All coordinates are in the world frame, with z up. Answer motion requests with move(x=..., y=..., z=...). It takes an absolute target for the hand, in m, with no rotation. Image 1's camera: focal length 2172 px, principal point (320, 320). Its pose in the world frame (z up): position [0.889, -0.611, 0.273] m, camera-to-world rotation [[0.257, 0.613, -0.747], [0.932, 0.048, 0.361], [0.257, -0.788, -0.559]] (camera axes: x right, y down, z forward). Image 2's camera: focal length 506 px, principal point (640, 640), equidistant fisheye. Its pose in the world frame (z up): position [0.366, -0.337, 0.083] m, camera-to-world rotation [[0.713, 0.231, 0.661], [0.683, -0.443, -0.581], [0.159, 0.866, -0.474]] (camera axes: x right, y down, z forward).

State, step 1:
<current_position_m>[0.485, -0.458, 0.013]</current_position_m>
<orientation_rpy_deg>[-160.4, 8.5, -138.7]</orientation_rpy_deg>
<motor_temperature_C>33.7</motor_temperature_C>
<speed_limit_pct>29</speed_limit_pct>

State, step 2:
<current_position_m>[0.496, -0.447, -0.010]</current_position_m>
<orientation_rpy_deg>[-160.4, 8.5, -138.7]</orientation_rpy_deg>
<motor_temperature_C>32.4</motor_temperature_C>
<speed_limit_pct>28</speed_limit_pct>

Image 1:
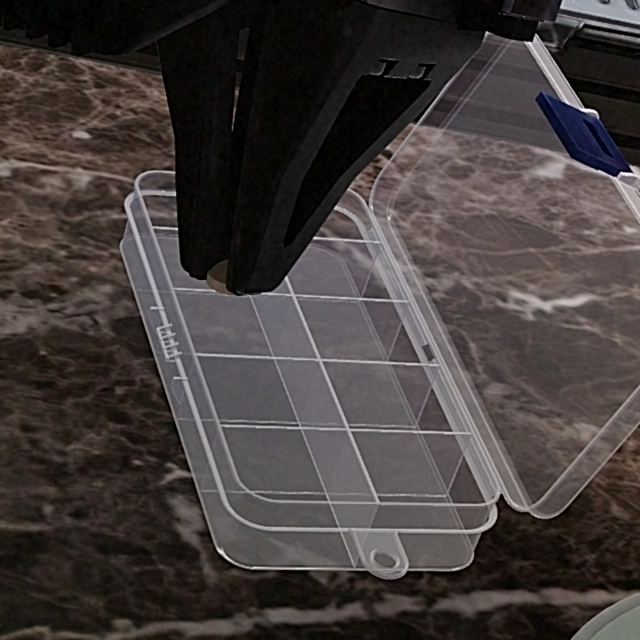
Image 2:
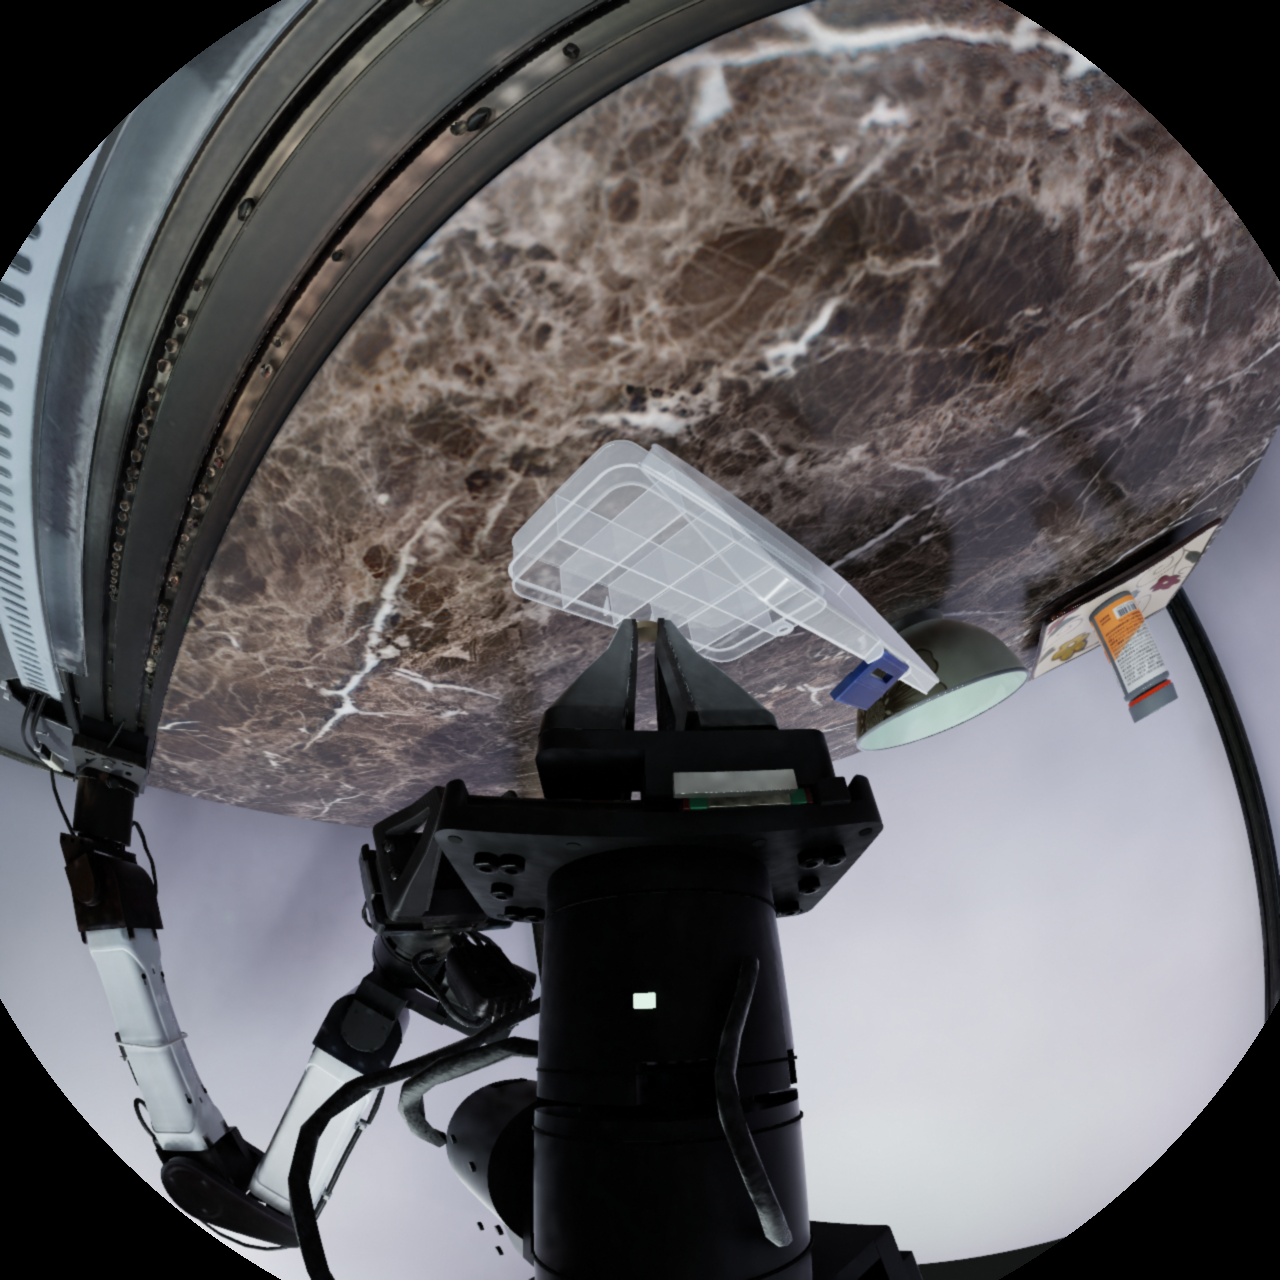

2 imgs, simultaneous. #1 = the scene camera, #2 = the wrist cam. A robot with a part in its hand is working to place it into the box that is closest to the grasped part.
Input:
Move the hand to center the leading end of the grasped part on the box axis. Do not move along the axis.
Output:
move(x=0.503, y=-0.444, z=-0.010)
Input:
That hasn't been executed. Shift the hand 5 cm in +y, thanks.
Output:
move(x=0.496, y=-0.397, z=-0.010)
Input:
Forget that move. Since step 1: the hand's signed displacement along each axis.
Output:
[0.011, 0.011, -0.023]
